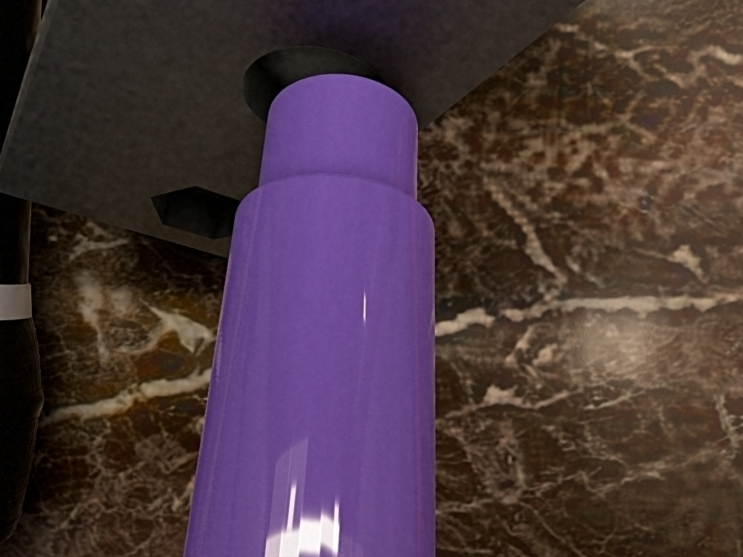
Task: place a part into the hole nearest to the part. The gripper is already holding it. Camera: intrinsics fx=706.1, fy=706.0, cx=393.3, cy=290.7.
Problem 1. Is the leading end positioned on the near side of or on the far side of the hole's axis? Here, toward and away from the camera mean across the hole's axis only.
near side
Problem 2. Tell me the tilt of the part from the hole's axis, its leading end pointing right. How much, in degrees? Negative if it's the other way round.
0
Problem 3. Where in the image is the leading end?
(343, 120)
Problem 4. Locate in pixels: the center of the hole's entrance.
(316, 97)
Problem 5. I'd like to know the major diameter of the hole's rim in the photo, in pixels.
148
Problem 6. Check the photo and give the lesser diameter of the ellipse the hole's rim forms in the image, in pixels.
93
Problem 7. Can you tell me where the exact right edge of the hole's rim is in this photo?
(388, 106)
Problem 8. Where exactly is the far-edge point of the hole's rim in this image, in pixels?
(314, 140)
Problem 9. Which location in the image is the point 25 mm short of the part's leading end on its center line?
(334, 251)
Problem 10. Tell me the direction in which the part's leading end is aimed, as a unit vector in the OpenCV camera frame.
[0.03, -0.92, 0.40]
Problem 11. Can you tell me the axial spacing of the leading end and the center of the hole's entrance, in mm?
6.8
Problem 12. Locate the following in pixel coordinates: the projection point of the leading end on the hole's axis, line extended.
(313, 129)
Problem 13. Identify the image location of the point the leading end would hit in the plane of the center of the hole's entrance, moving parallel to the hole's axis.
(346, 88)
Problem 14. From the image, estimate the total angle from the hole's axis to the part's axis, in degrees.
0
